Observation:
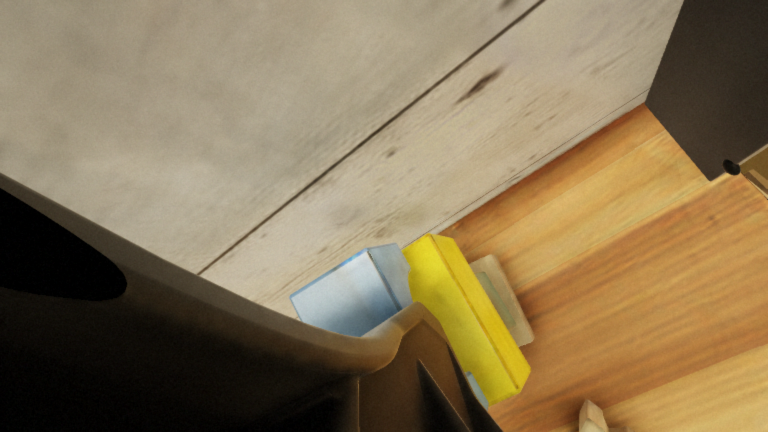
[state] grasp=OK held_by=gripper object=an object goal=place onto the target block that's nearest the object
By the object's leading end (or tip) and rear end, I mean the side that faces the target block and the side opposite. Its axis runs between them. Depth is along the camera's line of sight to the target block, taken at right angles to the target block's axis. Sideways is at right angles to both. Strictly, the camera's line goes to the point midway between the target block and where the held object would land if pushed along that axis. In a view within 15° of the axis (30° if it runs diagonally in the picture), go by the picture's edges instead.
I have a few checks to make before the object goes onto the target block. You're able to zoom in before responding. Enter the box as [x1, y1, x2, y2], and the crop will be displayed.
[300, 142, 590, 432]
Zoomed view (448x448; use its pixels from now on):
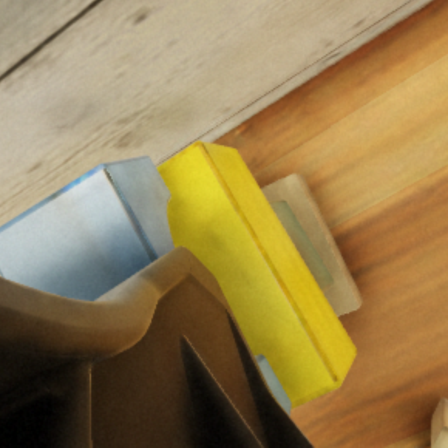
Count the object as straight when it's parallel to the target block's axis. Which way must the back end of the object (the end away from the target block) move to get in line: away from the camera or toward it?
Away from the camera
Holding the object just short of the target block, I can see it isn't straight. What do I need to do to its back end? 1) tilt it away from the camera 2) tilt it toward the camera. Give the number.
1
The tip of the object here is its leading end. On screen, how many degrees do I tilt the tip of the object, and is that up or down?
10°, down
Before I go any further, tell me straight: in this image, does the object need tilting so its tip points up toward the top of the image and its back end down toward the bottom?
No
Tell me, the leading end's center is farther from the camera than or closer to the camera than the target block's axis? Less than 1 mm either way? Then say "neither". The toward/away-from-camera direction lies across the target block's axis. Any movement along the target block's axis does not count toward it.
farther
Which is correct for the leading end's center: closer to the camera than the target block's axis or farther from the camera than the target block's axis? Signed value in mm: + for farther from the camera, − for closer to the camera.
10.2
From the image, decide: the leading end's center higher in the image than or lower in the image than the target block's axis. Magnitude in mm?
0.2 mm lower
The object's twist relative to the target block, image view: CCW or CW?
CW
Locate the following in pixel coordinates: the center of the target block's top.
(211, 283)
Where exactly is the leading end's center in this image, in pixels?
(162, 303)
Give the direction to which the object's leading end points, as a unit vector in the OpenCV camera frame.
[0.32, 0.01, 0.95]
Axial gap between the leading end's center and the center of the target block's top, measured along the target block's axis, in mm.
6.5 mm
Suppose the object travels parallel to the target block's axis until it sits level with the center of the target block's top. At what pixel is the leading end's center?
(173, 298)
